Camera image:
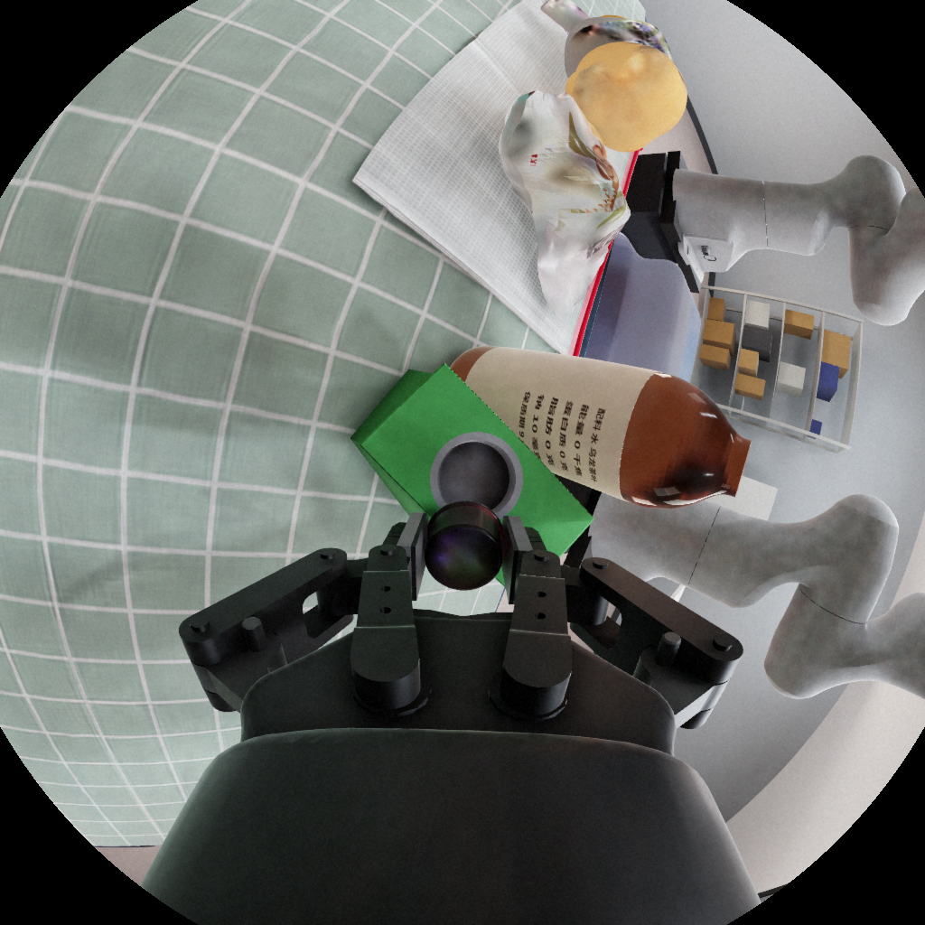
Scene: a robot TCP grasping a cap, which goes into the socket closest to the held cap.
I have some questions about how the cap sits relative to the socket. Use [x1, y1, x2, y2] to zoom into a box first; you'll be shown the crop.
[280, 390, 570, 680]
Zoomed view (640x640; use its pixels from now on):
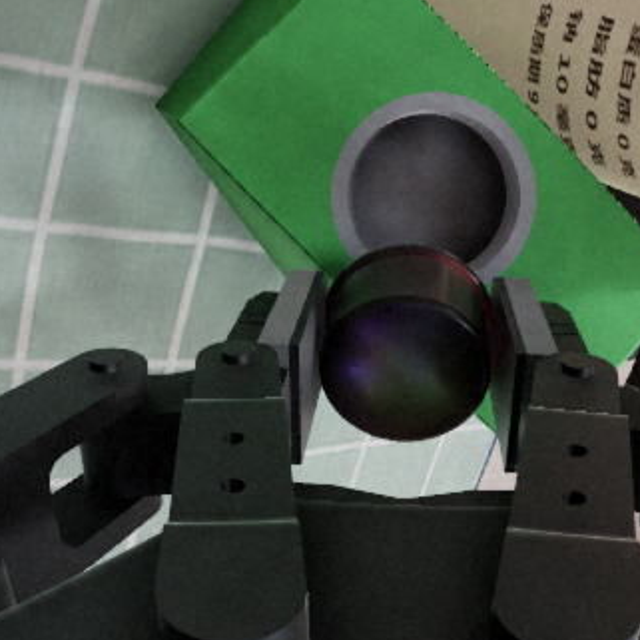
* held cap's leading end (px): (408, 320)
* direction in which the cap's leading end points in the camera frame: [0.04, -0.29, 0.96]
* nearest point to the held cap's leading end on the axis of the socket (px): (440, 197)
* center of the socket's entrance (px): (435, 196)

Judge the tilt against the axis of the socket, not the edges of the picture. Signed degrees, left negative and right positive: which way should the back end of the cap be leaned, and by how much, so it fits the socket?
+8°

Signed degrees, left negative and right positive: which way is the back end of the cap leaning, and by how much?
-8°
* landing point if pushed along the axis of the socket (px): (404, 315)

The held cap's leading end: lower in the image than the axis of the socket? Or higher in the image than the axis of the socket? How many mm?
lower, 24 mm
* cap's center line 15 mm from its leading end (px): (405, 359)
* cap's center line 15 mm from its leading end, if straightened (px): (417, 335)

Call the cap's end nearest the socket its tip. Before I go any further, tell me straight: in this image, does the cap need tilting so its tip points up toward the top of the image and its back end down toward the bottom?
No

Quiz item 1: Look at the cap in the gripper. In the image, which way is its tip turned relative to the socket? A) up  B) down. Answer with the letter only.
A

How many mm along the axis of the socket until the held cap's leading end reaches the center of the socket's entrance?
Unclear from nearly end-on: roughly 3 to 21 mm. A look from the side would help.
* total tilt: 20°
